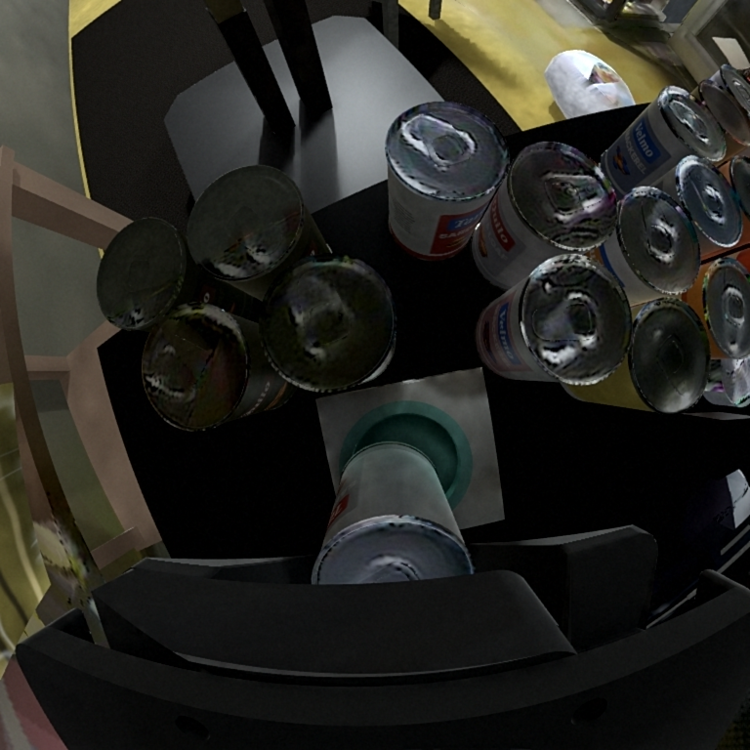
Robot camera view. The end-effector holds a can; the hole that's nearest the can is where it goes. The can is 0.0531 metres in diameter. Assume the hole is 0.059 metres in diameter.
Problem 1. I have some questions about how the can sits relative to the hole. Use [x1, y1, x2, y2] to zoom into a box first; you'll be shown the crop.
[290, 360, 560, 630]
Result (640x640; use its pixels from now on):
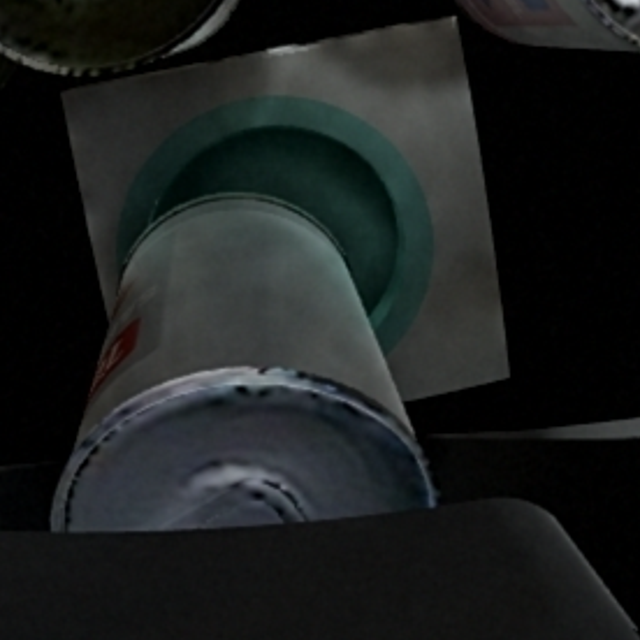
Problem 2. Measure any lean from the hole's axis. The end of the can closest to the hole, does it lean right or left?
It leans left.
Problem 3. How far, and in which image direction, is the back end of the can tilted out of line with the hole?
2° to the right
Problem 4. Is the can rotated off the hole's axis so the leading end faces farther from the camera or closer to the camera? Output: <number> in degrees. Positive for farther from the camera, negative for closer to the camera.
-5
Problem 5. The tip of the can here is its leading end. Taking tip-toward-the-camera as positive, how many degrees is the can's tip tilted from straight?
5 degrees
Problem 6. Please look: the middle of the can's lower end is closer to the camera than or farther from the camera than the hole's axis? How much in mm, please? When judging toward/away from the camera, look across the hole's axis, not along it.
10.3 mm farther
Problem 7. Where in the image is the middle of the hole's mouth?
(275, 254)
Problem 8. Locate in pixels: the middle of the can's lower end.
(236, 306)
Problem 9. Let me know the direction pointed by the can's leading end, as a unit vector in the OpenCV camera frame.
[0.02, -0.09, 1.00]
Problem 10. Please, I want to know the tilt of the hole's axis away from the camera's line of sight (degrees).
14
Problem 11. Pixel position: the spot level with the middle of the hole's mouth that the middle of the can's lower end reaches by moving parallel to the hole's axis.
(236, 299)
